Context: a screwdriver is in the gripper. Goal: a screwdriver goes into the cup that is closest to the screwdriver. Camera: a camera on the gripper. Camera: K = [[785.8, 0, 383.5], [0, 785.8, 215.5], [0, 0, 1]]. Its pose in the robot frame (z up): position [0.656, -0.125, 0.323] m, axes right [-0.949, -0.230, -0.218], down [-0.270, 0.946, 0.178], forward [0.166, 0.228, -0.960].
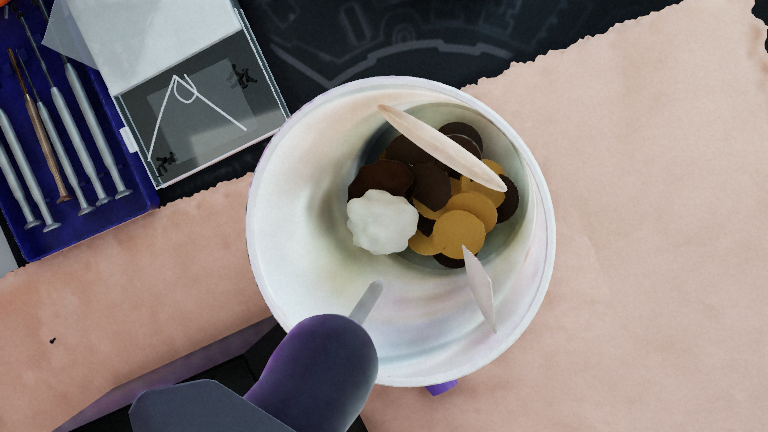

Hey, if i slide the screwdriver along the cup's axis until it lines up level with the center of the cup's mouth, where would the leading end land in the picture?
(389, 270)
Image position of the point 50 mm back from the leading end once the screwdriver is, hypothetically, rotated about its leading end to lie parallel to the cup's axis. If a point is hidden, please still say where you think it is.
(331, 338)
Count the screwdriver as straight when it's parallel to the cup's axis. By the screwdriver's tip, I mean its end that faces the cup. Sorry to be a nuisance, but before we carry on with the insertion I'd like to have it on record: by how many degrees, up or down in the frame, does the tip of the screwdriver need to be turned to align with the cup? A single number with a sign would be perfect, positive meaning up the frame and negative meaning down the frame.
-2°
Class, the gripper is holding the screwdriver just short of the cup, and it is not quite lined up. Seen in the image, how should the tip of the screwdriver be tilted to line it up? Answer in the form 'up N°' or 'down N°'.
down 2°
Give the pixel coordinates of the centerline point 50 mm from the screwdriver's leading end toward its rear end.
(340, 346)
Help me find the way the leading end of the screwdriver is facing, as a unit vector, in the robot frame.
[0.05, -0.02, -1.00]
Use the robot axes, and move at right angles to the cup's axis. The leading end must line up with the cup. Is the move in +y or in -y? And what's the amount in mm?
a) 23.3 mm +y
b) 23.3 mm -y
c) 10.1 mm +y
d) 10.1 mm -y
d
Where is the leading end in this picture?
(381, 280)
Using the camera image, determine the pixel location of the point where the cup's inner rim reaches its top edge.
(393, 83)
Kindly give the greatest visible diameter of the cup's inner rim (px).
303 px
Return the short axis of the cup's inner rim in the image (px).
289 px
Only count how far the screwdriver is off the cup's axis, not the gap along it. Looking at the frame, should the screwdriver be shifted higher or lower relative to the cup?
Higher
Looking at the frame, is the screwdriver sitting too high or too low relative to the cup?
Too low
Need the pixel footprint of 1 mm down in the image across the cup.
3.3
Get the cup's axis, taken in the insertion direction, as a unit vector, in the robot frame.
[0.00, 0.00, -1.00]
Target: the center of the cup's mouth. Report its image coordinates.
(393, 237)
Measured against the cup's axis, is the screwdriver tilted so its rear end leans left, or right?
right
